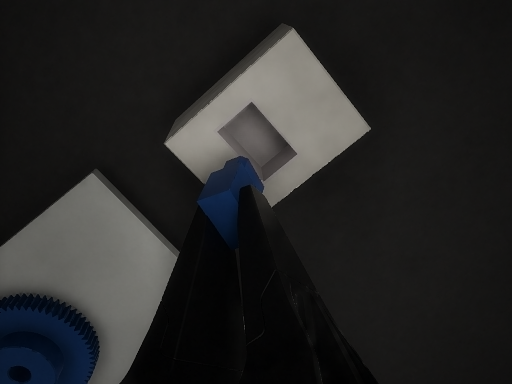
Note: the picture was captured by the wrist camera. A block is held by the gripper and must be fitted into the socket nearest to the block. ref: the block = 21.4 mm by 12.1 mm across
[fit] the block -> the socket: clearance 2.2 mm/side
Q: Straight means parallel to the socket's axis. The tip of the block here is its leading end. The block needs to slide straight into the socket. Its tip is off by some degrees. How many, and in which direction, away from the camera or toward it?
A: 10 degrees, toward the camera.
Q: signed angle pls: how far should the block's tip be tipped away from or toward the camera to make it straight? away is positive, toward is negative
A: +10°
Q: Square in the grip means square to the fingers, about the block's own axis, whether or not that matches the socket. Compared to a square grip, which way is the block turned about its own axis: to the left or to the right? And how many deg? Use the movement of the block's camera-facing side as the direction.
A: 1 degree right
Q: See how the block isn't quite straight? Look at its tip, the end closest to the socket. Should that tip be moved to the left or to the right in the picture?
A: Left
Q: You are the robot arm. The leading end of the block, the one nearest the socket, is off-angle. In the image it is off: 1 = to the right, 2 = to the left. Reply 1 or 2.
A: 1
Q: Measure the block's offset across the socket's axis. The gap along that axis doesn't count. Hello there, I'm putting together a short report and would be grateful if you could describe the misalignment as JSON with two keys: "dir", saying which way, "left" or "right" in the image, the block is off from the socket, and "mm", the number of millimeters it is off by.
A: {"dir": "left", "mm": 5.2}
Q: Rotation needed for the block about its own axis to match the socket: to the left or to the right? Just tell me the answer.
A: Left
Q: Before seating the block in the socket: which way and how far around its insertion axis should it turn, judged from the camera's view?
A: counterclockwise 14°
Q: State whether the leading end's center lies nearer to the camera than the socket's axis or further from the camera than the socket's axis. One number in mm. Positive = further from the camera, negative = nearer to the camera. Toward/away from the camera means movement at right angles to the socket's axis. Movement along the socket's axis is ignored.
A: 10.7
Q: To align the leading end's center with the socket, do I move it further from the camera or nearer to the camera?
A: Nearer
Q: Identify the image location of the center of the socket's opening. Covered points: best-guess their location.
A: (257, 143)
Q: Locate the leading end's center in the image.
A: (247, 176)
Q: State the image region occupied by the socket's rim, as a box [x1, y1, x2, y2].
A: [216, 101, 297, 181]
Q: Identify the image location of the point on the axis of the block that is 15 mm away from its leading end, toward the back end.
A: (237, 200)
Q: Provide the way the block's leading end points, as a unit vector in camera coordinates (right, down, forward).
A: [0.18, -0.56, 0.81]
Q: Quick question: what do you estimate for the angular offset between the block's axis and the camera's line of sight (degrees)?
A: 35
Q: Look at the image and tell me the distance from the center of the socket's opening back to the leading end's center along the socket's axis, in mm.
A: 4.1
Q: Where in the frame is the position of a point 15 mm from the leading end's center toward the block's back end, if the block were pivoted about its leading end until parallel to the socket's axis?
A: (248, 192)
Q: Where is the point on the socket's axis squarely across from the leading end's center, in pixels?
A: (258, 146)
